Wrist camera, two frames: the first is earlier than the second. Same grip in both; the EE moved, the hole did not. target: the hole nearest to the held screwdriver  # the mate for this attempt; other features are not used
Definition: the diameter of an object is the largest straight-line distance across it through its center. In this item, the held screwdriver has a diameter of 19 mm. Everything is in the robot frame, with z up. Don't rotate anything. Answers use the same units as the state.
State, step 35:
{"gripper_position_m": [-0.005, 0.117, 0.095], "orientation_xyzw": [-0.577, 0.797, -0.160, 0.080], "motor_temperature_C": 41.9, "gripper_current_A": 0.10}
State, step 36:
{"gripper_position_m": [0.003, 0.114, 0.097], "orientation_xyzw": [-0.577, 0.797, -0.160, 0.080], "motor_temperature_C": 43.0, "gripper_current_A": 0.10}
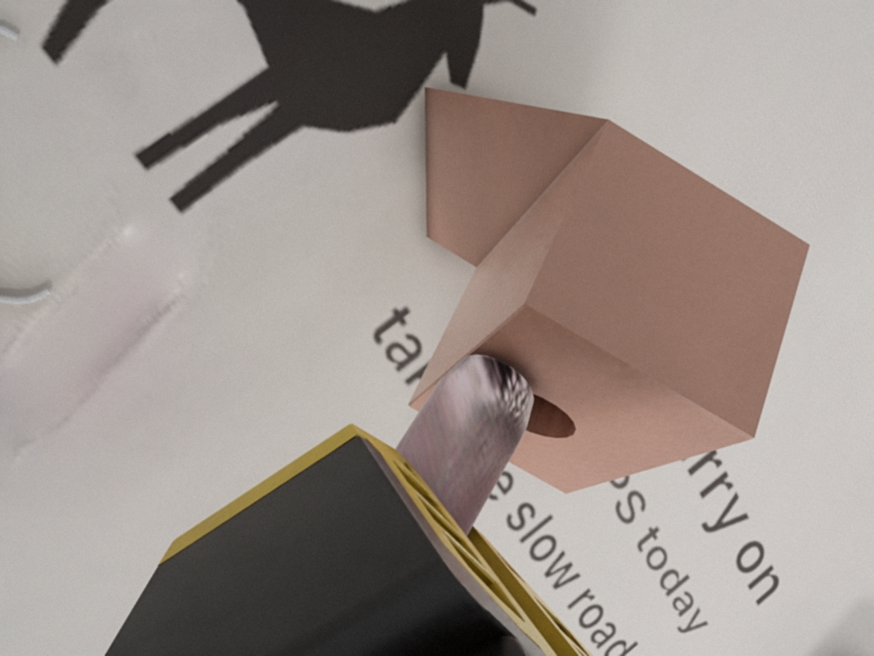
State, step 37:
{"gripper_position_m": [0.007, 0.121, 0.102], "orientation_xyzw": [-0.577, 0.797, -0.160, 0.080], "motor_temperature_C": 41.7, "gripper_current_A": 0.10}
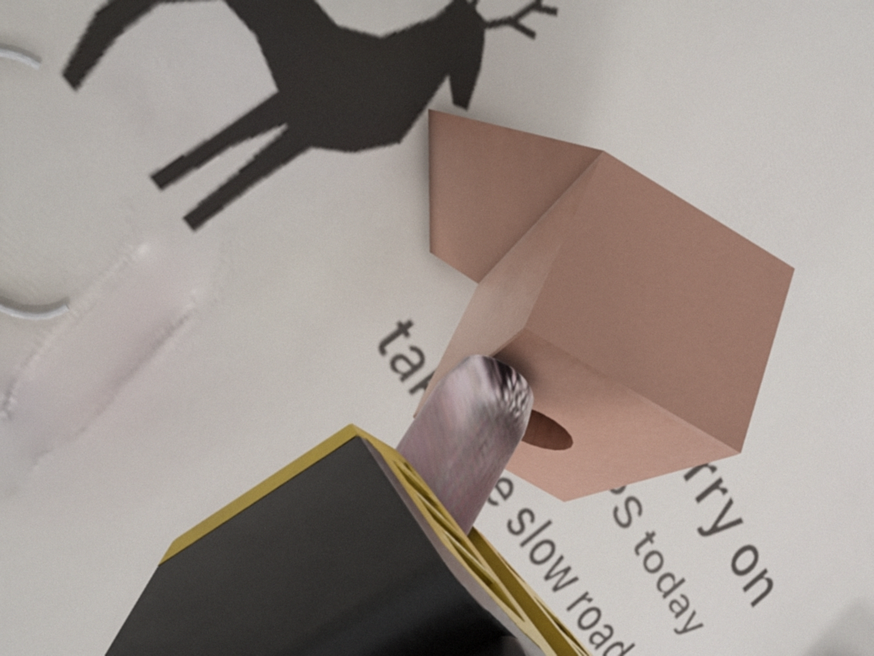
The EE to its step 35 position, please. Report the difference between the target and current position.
[-0.012, -0.004, -0.007]
